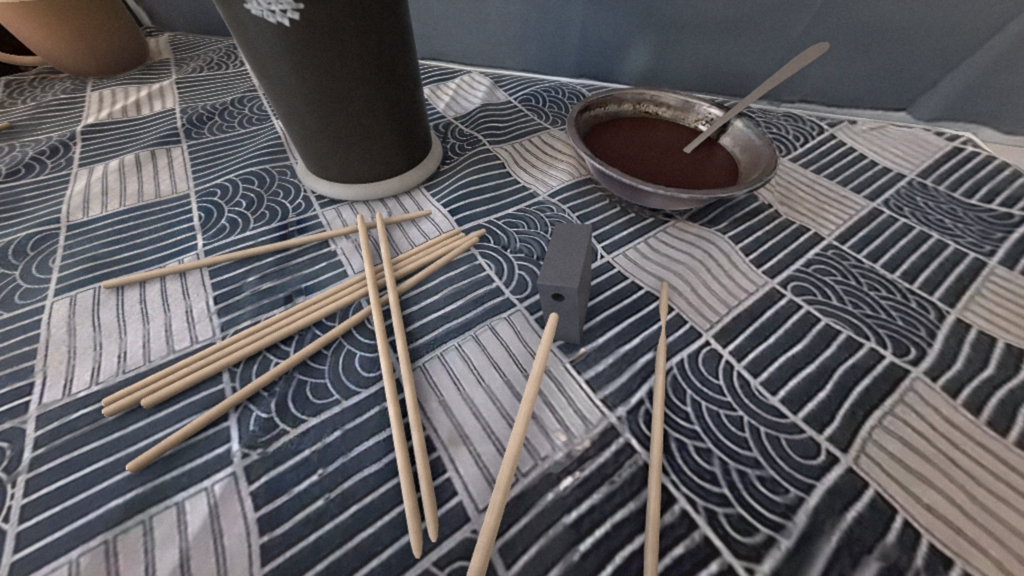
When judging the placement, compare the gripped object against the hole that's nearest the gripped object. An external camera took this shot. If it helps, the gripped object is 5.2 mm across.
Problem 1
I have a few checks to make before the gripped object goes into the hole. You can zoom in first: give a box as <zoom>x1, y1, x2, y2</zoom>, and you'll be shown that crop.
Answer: <zoom>510, 270, 610, 370</zoom>
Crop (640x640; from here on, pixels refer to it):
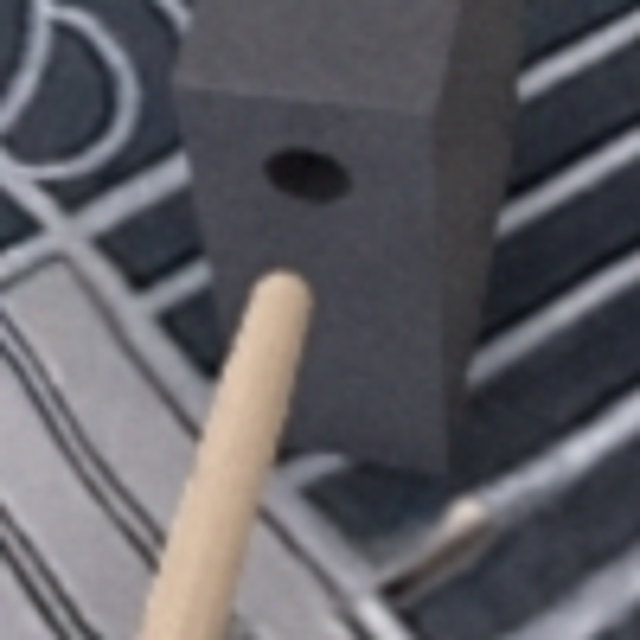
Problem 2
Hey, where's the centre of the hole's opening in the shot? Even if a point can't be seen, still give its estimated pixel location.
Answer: (307, 176)
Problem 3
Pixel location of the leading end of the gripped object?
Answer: (287, 283)
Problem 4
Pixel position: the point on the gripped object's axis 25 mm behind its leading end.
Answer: (188, 610)
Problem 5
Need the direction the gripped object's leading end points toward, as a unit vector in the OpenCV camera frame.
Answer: [0.32, -0.78, 0.53]
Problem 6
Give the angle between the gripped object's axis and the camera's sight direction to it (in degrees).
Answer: 60°
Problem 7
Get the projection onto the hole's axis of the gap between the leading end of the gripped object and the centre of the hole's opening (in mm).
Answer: 9.2 mm
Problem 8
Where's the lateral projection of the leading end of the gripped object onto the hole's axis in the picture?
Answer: (280, 280)
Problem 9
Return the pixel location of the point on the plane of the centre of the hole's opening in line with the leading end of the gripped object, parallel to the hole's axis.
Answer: (314, 179)
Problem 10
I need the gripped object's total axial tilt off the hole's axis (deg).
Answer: 3°
